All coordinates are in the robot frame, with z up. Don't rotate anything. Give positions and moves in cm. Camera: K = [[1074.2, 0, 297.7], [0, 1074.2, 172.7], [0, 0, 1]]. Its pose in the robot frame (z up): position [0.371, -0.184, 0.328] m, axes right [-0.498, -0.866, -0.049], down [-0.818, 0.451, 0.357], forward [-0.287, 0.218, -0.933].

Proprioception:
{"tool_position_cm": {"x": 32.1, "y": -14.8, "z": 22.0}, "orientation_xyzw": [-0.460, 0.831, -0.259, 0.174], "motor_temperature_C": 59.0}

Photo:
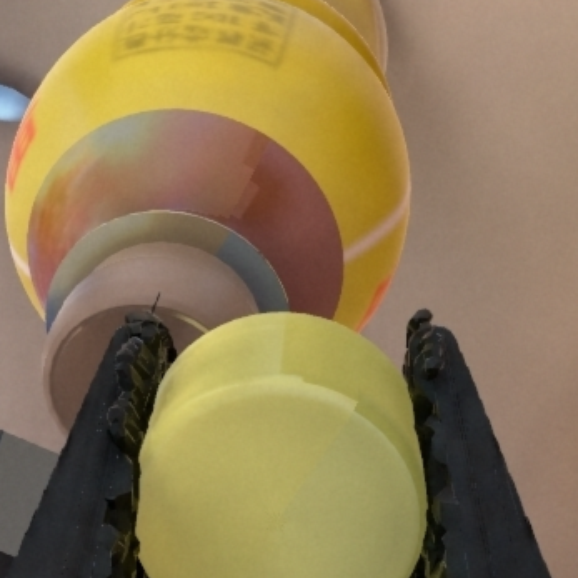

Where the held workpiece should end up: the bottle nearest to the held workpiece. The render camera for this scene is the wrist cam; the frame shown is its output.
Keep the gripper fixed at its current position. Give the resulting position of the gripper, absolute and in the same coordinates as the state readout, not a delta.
{"x": 32.1, "y": -14.8, "z": 22.0}
